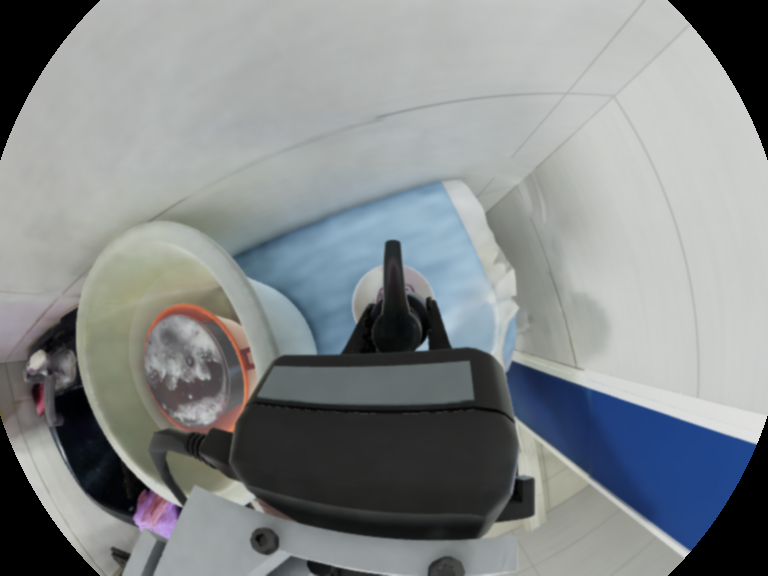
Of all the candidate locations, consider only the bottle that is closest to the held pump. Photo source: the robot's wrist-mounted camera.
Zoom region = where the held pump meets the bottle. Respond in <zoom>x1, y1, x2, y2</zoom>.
<zoom>330, 240, 460, 370</zoom>
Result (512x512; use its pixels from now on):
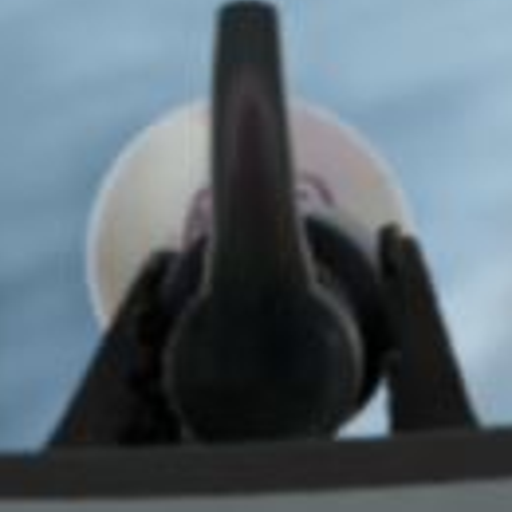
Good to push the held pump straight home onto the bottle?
Not yet. Tilt the held pump's tail end 12° right and 6° up in the image, pivoting on its leading end. Move the held pump 3.3 mm left and 8.8 mm up in the image. Then slide it straight on.
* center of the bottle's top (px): (265, 246)
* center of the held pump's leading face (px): (292, 309)
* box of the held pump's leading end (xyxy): [185, 198, 402, 416]
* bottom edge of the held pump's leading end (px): (293, 417)
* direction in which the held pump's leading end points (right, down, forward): [0.20, -0.04, 0.98]
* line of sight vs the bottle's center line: 3°
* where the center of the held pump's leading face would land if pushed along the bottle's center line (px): (288, 307)
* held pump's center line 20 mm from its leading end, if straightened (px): (306, 317)
